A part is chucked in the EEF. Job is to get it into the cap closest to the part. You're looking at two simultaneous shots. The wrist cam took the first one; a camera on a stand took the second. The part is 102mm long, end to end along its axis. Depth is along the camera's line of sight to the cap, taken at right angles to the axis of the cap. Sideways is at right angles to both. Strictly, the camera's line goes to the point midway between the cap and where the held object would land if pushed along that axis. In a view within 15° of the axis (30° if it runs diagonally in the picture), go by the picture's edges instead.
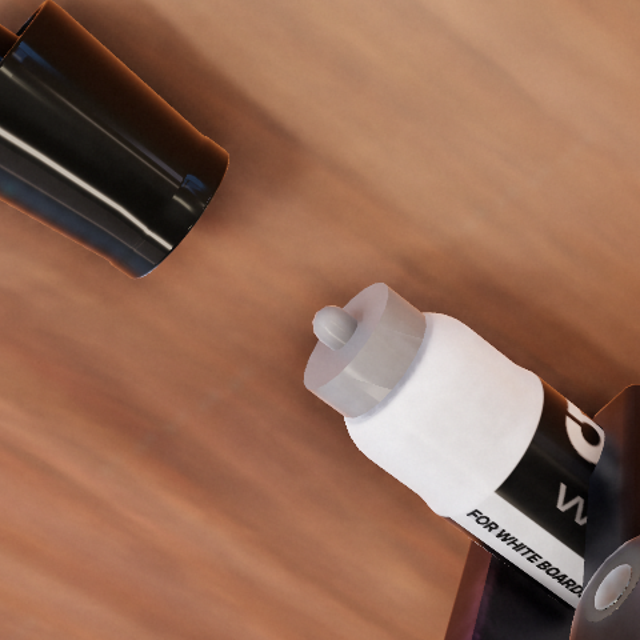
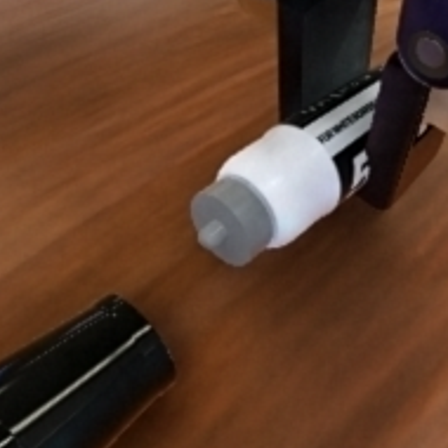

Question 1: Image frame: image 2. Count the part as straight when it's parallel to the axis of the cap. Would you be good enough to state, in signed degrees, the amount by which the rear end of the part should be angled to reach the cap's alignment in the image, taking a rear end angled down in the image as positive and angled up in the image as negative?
+2°
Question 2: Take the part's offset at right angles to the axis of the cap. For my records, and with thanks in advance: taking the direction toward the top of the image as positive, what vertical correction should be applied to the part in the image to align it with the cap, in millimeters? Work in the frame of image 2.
-5.6 mm
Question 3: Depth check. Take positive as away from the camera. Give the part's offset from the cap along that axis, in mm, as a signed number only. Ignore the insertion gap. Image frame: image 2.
-3.5
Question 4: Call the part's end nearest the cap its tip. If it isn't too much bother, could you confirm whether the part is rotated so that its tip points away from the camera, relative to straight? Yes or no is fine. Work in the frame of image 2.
Yes
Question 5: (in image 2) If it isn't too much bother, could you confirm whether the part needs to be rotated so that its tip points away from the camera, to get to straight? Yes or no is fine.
No
